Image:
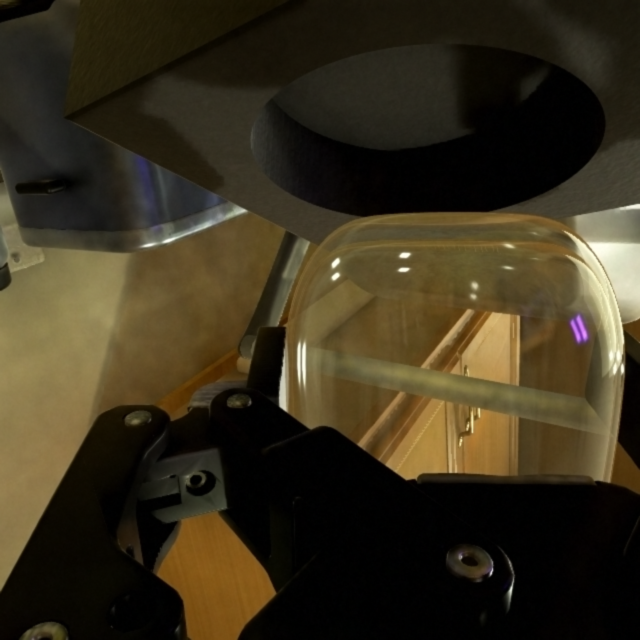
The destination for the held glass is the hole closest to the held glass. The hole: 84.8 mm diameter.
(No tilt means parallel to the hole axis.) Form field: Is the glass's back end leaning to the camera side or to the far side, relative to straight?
The back end leans 18° to the far side.
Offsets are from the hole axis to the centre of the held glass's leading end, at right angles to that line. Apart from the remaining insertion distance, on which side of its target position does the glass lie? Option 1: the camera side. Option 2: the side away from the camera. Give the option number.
2
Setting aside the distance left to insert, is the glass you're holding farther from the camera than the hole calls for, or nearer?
Farther
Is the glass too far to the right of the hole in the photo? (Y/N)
Y
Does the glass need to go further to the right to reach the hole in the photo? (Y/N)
N
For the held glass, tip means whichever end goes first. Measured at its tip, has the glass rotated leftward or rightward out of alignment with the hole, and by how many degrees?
Rightward, 2°
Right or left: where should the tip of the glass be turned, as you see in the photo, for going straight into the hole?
left
